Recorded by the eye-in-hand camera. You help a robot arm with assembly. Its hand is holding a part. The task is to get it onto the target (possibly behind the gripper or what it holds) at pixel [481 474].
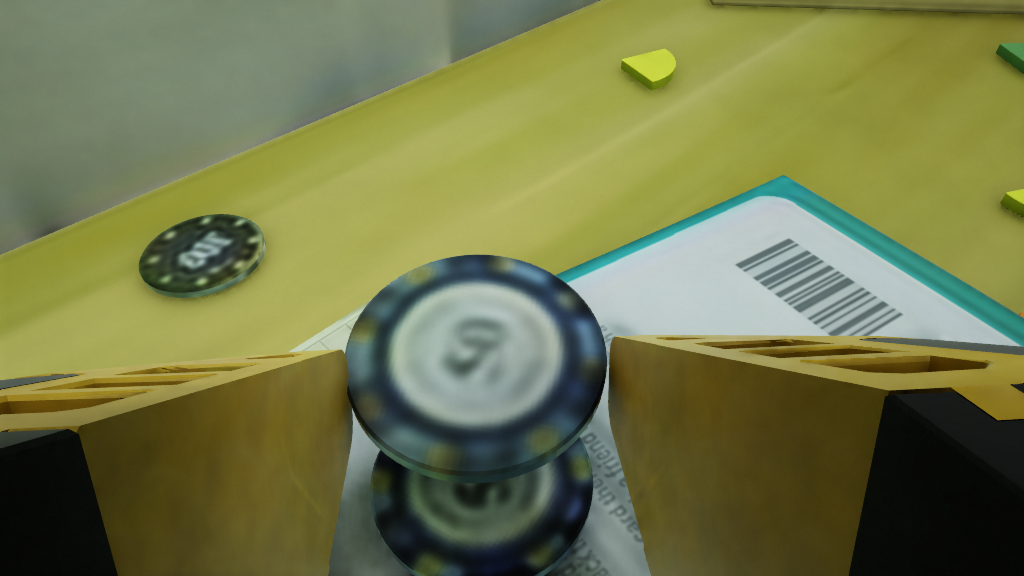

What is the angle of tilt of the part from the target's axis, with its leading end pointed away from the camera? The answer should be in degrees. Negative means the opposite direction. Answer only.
+7
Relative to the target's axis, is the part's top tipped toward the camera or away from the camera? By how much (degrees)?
Toward, 7 degrees
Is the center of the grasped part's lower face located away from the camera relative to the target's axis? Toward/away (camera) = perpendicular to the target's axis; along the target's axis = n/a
Yes
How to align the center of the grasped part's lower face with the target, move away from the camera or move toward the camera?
Toward
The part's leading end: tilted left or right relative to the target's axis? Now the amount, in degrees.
Left, 1 degree
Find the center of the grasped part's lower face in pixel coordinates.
x=476, y=361
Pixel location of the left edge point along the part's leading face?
x=347, y=371
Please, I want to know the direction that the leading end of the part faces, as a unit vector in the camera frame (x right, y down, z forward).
[-0.01, 0.63, 0.78]
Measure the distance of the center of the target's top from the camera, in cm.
12.3 cm
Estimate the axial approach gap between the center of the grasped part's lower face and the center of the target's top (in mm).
26.5 mm
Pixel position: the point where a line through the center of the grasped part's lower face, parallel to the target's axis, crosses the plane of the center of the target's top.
x=483, y=453
